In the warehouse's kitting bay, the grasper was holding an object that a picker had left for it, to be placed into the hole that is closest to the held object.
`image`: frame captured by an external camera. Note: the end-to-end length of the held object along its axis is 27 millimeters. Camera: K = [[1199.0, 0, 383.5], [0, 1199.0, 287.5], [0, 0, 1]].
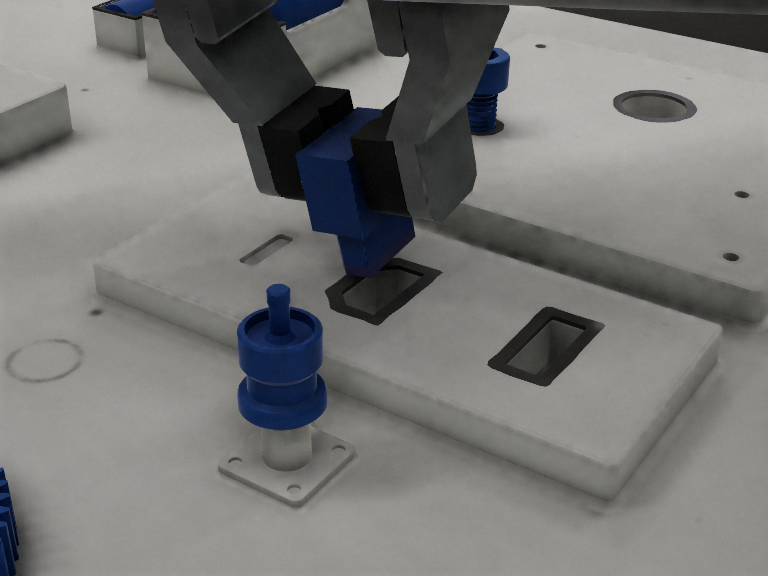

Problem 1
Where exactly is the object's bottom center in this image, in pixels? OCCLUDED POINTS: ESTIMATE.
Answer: [377, 254]
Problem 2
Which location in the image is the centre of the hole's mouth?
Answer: [378, 286]
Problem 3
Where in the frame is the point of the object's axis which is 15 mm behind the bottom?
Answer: [363, 187]
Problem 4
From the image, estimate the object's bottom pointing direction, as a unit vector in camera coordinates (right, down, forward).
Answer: [0.17, 0.84, 0.51]
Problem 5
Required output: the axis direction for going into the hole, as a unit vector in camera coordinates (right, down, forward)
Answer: [-0.01, 0.85, 0.52]
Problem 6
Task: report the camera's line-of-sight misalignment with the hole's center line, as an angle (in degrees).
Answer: 59
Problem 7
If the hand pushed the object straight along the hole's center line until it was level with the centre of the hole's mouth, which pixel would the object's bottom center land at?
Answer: [377, 270]
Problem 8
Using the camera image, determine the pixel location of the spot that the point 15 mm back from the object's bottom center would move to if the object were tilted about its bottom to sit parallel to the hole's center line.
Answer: [378, 186]
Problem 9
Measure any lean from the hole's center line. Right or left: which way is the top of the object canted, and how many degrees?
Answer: Left, 11 degrees
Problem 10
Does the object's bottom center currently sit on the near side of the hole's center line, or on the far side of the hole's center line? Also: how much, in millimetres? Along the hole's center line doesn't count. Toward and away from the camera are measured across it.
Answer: 6.2 mm to the far side
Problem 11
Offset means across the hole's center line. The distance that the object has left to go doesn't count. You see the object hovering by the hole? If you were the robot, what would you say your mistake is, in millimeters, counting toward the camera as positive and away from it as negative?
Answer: -6.2 mm
